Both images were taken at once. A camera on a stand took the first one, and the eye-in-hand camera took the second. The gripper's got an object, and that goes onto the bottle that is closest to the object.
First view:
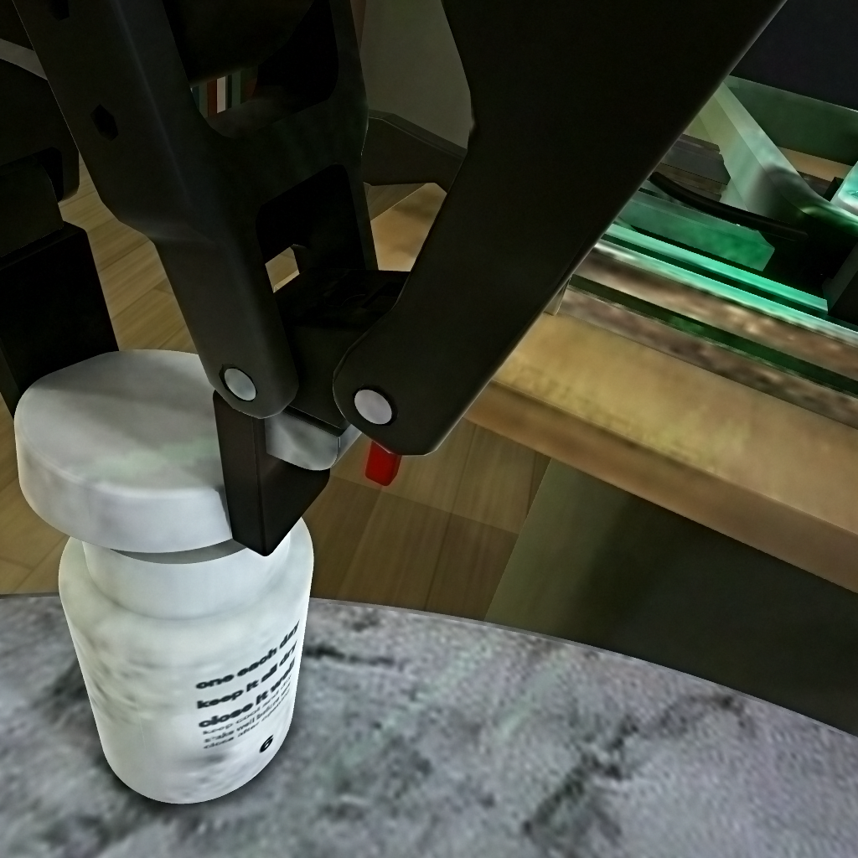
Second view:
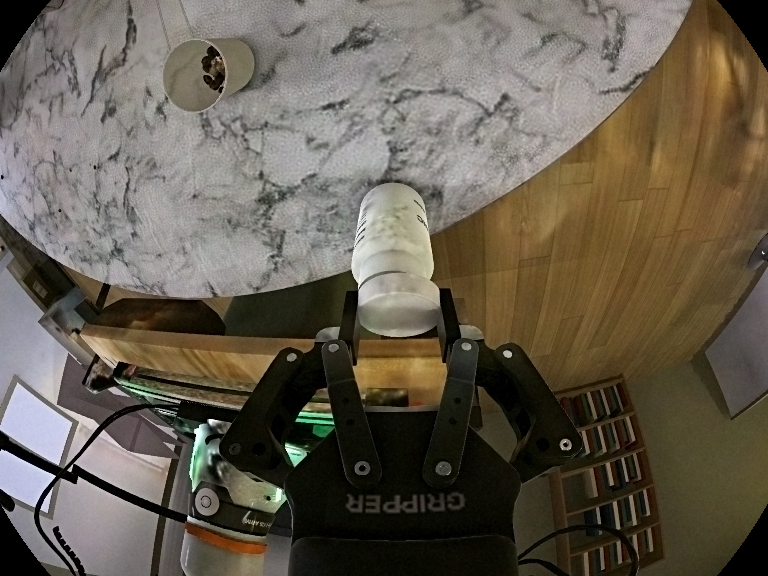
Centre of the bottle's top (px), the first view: (189, 480)
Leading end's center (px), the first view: (164, 465)
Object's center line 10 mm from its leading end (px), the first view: (166, 423)
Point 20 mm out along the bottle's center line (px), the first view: (185, 401)
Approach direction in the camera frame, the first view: [-0.20, 0.76, 0.62]
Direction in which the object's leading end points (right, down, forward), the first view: [-0.26, 0.82, 0.52]
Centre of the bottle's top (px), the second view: (392, 296)
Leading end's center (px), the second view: (399, 298)
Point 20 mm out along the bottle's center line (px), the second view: (392, 324)
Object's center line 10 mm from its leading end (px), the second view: (399, 313)
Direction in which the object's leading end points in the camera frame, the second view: [0.02, -0.81, 0.59]
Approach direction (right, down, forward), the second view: [0.02, -0.72, 0.69]
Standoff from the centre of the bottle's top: 4 mm
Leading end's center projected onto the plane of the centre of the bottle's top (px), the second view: (398, 293)
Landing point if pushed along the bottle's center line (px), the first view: (165, 480)
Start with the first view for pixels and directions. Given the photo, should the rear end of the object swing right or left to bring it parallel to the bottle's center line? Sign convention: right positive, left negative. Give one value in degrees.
-6
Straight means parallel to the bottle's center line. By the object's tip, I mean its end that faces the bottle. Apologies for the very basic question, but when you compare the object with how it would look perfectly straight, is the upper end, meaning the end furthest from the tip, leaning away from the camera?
Yes
